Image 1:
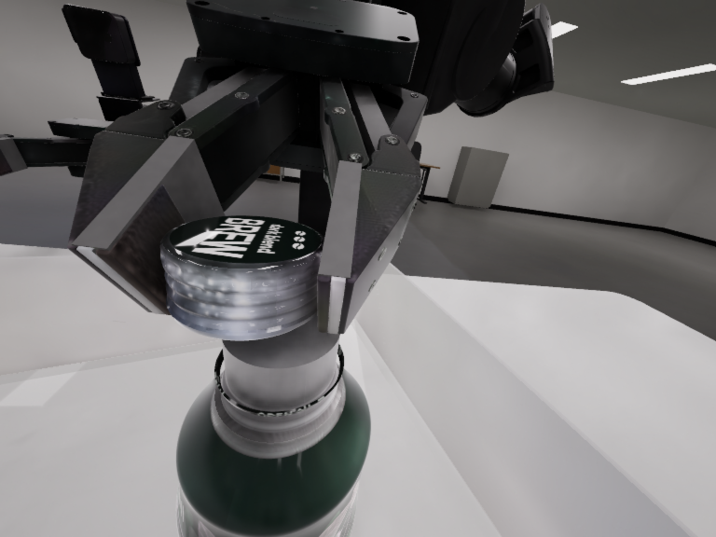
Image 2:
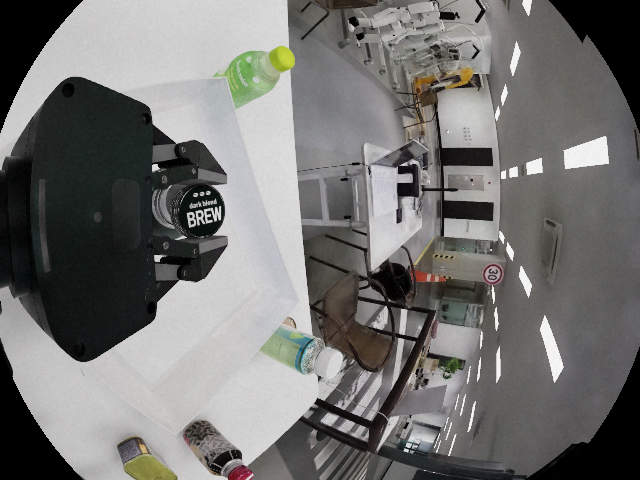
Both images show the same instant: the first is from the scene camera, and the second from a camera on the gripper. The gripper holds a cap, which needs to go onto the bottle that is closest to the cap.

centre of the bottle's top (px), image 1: x=284, y=324
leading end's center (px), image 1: x=254, y=296
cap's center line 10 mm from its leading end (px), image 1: x=253, y=263
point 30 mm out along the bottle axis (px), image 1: x=287, y=227
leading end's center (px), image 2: x=193, y=211
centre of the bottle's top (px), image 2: x=185, y=201
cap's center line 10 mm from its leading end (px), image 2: x=198, y=211
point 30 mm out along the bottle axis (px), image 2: x=202, y=198
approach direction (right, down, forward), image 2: [-0.82, -0.07, 0.57]
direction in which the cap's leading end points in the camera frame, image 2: [-0.81, -0.08, 0.58]
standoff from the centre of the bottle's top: 9.7 mm
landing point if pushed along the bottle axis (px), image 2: x=188, y=211
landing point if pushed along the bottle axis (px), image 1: x=255, y=325
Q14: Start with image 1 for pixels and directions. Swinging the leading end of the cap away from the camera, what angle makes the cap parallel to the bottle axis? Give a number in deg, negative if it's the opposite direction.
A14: 1.1
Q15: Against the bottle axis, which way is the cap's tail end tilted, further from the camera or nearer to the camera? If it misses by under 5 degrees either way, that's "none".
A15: none
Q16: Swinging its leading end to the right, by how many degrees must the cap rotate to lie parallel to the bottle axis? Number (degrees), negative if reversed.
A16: 0.0
